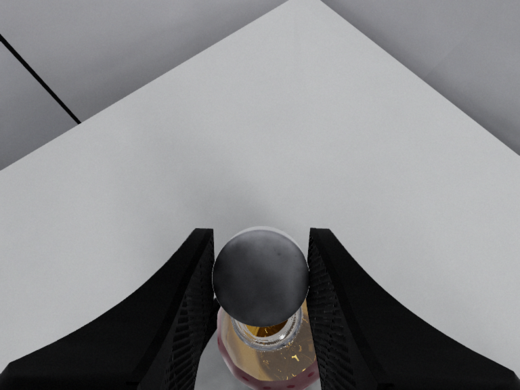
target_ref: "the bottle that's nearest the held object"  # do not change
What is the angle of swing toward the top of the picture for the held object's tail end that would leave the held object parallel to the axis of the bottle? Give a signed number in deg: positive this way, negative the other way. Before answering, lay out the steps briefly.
Leading end at (261, 270)
10 mm back along its center line: (260, 277)
If it were straight, that would be at (258, 262)
The difference has a component of 14.0 px toward the bottom of the picture
At about 3.16 px/mm, that's 14.0 / 3.16 = 4.4 mm
Its tail end leans asin(4.4 / 10) = 26° that way, so its leading end points toward the top of the picture
Answer: 26
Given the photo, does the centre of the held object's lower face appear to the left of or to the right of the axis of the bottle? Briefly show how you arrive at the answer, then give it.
Leading end at (261, 270), bottle at (262, 306)
Gap along the axis ≈ 25.1 mm
Pushed straight on, it lands at (269, 286)
Its miss has a component of 6.9 px to the right
Scale that way ≈ 2.53 px/mm
Offset = 6.9 / 2.53 = 2.7 mm
Answer: Right
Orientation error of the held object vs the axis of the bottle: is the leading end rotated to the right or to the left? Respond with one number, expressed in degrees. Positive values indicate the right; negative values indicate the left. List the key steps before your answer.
Leading end at (261, 270)
10 mm back along its center line: (260, 277)
If it were straight, that would be at (258, 262)
The difference has a component of 2.3 px to the right
At about 3.18 px/mm, that's 2.3 / 3.18 = 0.7 mm
Its tail end leans asin(0.7 / 10) = 4° that way, so its leading end points to the left
Answer: -4
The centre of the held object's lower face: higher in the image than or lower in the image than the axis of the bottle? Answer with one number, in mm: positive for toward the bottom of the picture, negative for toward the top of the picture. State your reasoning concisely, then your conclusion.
Leading end at (261, 270), bottle at (262, 306)
Gap along the axis ≈ 25.1 mm
Pushed straight on, it lands at (269, 286)
Its miss has a component of 19.3 px toward the top of the picture
Scale that way ≈ 2.59 px/mm
Offset = 19.3 / 2.59 = 7.5 mm
Answer: -7.5
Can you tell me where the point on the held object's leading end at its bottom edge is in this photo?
(262, 315)
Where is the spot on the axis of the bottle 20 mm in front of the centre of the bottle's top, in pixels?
(255, 296)
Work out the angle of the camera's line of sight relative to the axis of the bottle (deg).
12 deg
